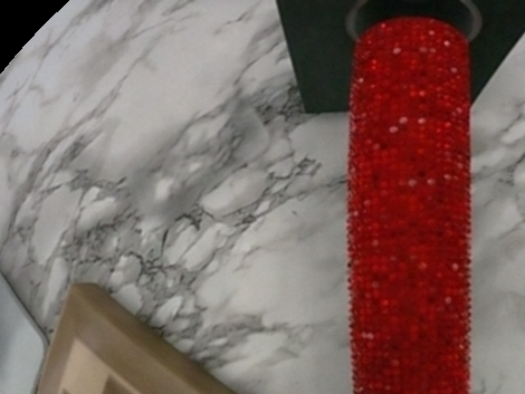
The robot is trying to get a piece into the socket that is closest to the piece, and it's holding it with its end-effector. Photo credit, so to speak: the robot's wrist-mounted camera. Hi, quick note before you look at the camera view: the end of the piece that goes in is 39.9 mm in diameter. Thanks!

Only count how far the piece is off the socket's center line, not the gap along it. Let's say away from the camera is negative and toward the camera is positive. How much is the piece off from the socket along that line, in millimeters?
-2.0 mm
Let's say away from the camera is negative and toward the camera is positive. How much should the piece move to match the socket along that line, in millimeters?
+2.0 mm
